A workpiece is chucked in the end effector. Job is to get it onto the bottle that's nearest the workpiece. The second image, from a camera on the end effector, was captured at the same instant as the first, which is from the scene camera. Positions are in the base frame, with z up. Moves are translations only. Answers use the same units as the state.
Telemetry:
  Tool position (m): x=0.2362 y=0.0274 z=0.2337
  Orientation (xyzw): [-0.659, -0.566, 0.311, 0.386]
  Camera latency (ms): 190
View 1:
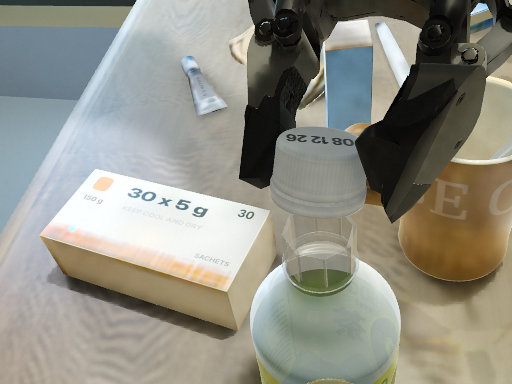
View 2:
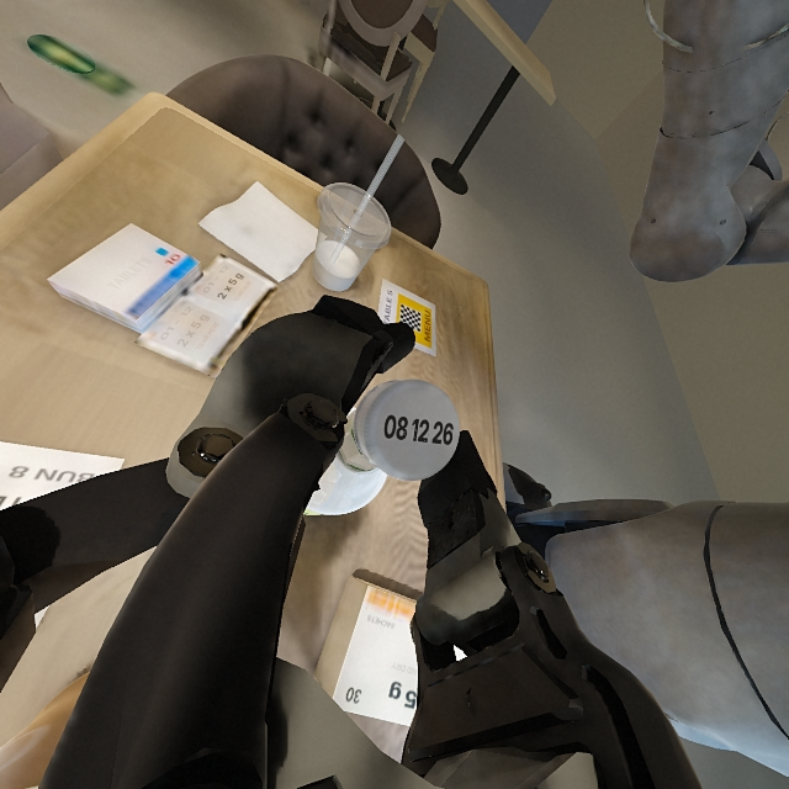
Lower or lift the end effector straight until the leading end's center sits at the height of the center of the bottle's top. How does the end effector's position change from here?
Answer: x=0.0000 y=0.0000 z=-0.0154
